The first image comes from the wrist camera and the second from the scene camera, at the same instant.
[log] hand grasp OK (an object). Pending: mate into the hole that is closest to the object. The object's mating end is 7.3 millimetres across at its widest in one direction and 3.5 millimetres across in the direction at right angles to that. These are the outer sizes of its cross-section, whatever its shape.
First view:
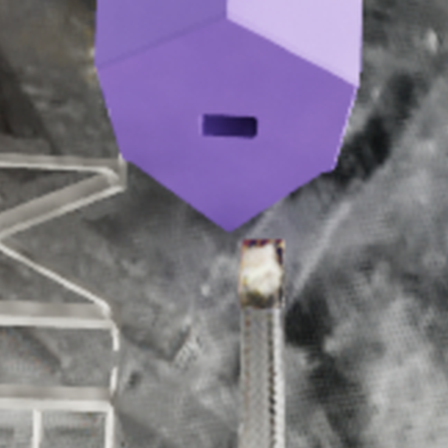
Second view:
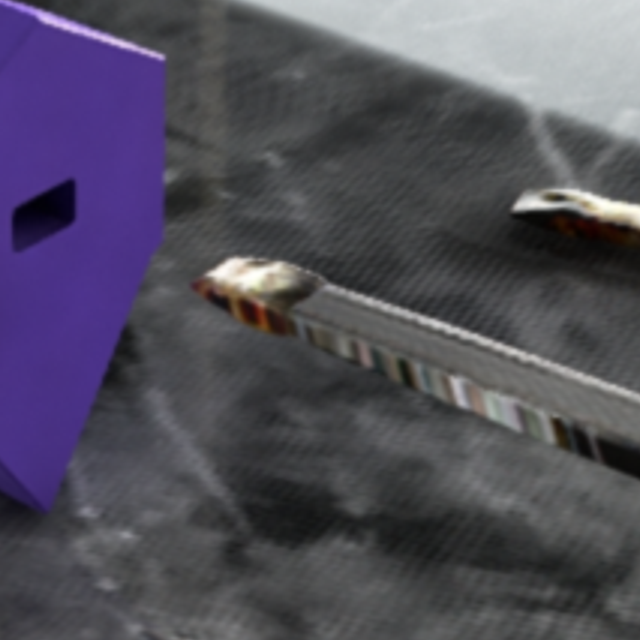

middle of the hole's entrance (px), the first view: [228, 126]
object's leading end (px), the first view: [262, 240]
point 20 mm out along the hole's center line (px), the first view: [223, 258]
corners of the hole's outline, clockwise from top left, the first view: [197, 113], [258, 116], [256, 138], [199, 135]
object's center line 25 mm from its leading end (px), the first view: [262, 400]
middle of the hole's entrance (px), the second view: [44, 215]
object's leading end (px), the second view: [210, 272]
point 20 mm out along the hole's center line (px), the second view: [207, 286]
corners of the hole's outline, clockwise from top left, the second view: [11, 209], [75, 175], [76, 222], [12, 256]
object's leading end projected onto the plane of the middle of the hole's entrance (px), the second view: [85, 218]
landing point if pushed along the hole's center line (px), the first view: [265, 139]

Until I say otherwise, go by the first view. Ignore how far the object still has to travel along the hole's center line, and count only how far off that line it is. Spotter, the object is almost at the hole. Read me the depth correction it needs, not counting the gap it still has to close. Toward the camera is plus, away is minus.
+3 mm

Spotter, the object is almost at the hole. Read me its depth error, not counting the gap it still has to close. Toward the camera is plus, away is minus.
-3 mm

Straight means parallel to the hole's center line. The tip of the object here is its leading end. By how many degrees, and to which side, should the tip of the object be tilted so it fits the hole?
2° to the right

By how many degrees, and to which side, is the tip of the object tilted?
2° to the left

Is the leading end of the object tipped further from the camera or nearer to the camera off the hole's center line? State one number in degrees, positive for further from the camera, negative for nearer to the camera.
1

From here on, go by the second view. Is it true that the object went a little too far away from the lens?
Yes

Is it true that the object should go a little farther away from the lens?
No

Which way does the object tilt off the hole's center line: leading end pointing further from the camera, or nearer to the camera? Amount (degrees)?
nearer, 1 degree

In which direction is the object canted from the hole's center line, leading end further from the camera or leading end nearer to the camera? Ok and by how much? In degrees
nearer, 1 degree

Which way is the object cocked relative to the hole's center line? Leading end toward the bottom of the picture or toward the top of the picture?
down
